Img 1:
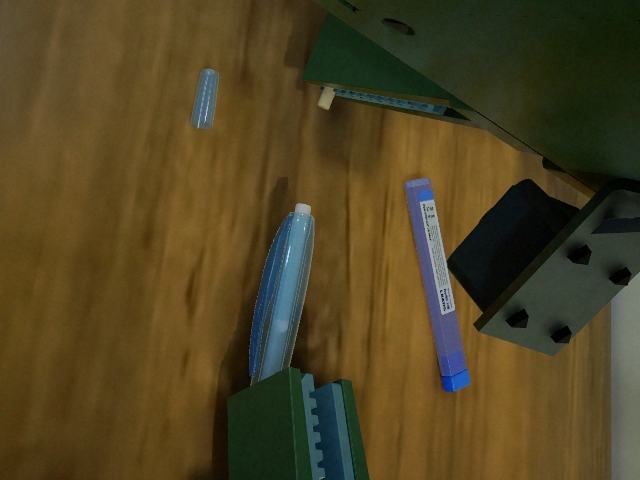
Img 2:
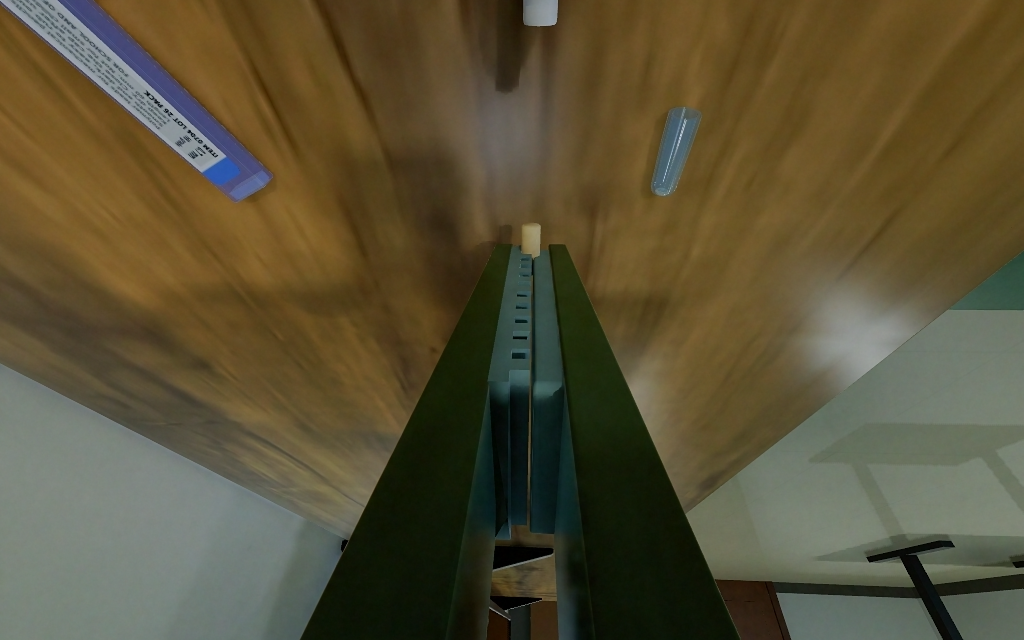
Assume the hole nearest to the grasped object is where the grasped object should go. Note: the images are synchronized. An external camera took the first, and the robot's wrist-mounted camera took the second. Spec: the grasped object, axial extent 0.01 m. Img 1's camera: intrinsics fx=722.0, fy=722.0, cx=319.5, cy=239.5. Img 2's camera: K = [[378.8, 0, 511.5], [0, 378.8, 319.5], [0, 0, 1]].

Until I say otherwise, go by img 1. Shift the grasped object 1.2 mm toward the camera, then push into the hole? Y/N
No. Swing the grasped object's back end 11° left and 14° away from the camera, pivoting on its leading end. Then make that move, and guide it straight in.
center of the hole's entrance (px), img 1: (303, 205)
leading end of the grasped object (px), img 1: (322, 107)
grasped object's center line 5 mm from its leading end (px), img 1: (329, 91)
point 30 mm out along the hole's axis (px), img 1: (322, 104)
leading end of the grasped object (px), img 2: (531, 224)
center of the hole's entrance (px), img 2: (540, 23)
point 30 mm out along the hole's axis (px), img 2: (535, 228)
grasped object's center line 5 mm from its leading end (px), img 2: (530, 250)
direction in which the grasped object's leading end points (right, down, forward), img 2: [-0.01, -0.89, -0.46]
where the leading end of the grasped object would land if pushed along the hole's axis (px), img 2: (533, 22)
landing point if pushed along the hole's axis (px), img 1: (303, 206)
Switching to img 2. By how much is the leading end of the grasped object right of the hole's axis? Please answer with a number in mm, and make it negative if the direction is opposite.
-0.8
